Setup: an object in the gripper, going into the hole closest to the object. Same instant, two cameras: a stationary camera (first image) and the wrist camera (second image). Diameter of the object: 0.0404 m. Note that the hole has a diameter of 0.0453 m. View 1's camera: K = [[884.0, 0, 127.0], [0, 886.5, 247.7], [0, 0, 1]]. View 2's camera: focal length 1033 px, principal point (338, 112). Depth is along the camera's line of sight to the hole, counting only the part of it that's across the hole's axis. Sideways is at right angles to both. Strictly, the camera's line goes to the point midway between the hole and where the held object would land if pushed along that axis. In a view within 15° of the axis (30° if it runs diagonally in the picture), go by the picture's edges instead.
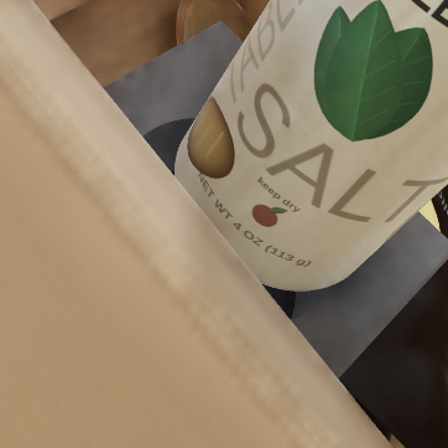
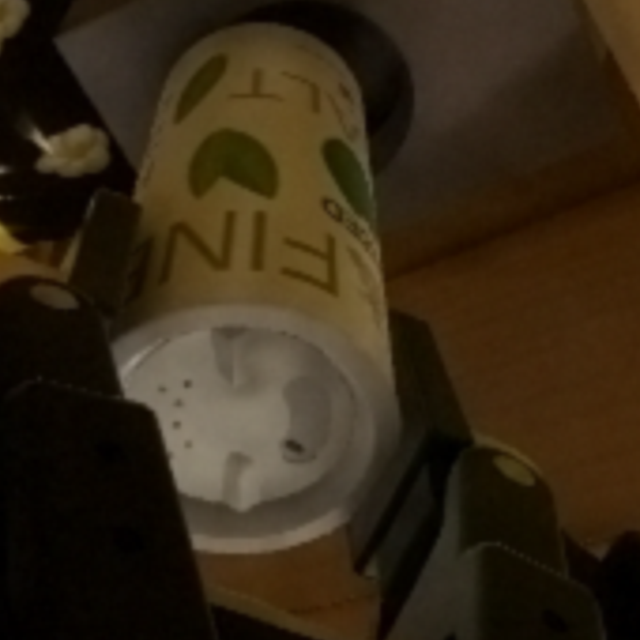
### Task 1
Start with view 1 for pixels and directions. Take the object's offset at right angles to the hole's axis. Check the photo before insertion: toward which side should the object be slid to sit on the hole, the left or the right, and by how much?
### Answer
The left, 3.7 mm
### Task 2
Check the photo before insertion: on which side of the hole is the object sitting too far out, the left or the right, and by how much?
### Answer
The right, 3.7 mm
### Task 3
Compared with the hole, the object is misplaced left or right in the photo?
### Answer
Right
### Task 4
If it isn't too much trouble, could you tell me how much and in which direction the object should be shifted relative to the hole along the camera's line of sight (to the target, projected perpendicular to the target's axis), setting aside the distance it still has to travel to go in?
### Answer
7.4 mm toward the camera
